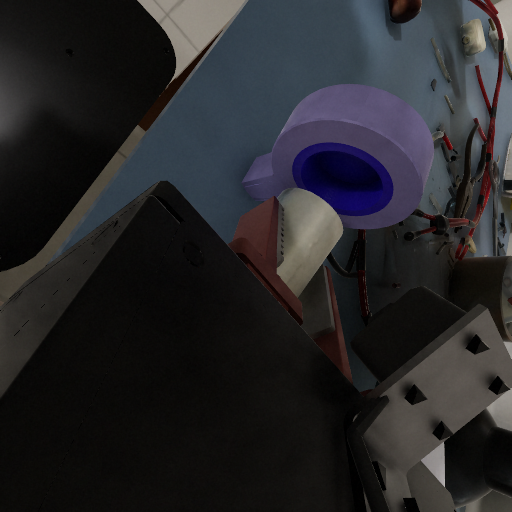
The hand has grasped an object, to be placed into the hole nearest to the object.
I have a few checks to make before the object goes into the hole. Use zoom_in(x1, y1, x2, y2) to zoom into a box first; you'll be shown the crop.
zoom_in(220, 100, 430, 310)
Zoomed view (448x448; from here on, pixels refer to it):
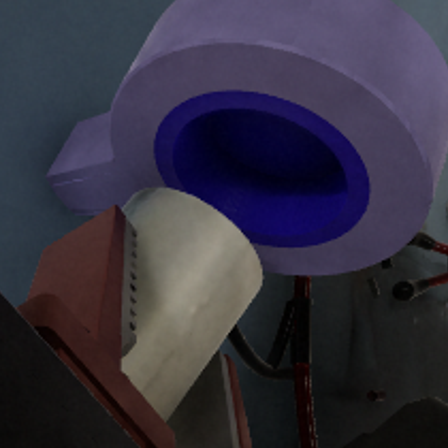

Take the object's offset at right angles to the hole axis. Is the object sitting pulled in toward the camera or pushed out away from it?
Pushed out away from the camera, 19.0 mm.

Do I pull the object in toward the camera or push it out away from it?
Pull it in toward the camera, 19.0 mm.

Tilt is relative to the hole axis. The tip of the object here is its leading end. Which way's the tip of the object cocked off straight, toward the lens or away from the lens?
Toward

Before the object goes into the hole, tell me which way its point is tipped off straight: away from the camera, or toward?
Toward

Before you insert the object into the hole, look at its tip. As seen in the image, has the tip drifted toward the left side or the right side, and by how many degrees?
The right side, 11 degrees

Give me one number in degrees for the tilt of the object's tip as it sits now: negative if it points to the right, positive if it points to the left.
-11°
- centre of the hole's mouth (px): (255,177)
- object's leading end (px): (193,245)
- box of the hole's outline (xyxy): [172, 108, 347, 235]
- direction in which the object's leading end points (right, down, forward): [0.59, -0.74, 0.32]
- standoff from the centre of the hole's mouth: 9.1 mm
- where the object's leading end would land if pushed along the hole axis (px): (207,215)
